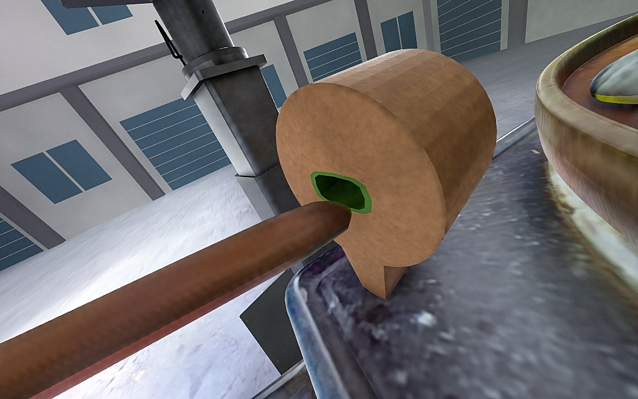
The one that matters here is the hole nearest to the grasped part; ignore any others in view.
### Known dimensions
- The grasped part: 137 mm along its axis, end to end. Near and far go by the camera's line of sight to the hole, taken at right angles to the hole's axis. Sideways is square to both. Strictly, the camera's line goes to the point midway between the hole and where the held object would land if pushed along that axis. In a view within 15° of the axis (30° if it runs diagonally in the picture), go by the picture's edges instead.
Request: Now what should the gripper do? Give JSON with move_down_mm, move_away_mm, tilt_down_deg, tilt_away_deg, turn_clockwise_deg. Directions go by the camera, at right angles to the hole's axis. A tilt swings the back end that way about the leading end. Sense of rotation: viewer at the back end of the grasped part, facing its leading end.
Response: {"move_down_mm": -5.4, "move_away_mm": 9.3, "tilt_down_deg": 12, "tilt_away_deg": 8, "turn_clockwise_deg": 0}
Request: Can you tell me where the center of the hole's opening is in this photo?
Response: [337, 191]
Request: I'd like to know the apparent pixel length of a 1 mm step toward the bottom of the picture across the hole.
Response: 2.5
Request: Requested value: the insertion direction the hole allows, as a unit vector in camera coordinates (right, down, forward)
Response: [0.69, -0.55, 0.47]
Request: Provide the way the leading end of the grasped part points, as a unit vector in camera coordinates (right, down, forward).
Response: [0.76, -0.33, 0.57]
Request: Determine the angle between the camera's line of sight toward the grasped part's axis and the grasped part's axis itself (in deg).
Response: 51°
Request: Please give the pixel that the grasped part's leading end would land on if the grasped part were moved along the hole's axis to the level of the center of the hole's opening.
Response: [358, 193]
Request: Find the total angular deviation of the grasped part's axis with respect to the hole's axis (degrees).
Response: 14°
